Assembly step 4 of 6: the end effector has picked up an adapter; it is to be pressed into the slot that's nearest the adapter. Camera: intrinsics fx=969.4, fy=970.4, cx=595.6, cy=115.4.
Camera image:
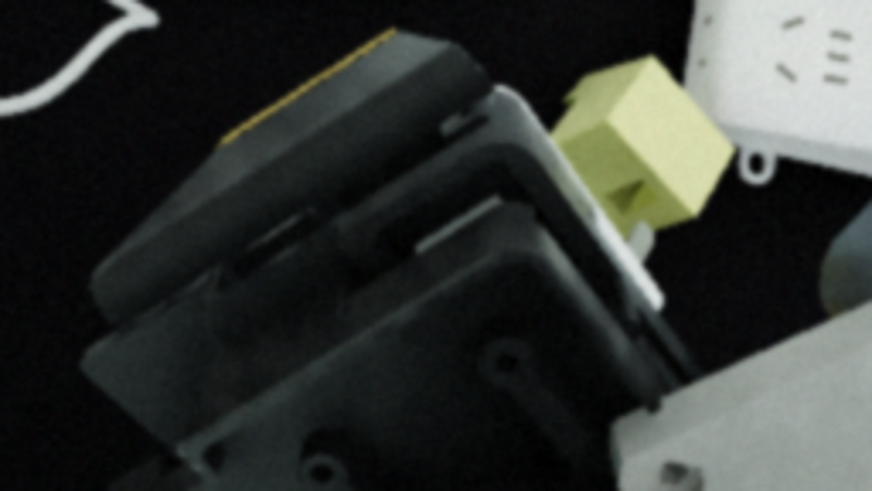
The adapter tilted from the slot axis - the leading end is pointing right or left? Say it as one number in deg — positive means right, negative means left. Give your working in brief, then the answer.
Leading end at (626, 231)
10 mm back along its center line: (609, 260)
If it were straight, that would be at (607, 261)
The difference has a component of 1.6 px right
At about 4.31 px/mm, that's 1.6 / 4.31 = 0.4 mm
Its back end leans asin(0.4 / 10) = 2° that way, so its leading end points left
Final answer: -2

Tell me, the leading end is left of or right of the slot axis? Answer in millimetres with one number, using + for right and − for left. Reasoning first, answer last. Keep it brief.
Leading end at (626, 231), slot at (632, 197)
Gap along the axis ≈ 9.3 mm
Pushed straight in, it lands at (643, 204)
Its miss has a component of 13.1 px right
Scale that way ≈ 4.08 px/mm
Offset = 13.1 / 4.08 = 3.2 mm
Final answer: 3.2

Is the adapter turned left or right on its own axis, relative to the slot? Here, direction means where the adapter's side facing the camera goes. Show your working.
Across its leading end, its midline runs from (619, 221) to (633, 240)
Matched to the slot, that would run from (617, 222) to (635, 240)
So it's rolled about 12° right
Final answer: right
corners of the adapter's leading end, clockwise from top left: (597, 225), (642, 217), (656, 237), (611, 244)
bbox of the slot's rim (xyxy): [604, 179, 661, 215]
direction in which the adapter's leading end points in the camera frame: [0.41, -0.61, 0.68]
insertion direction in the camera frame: [0.47, -0.63, 0.62]
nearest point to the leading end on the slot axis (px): (615, 224)
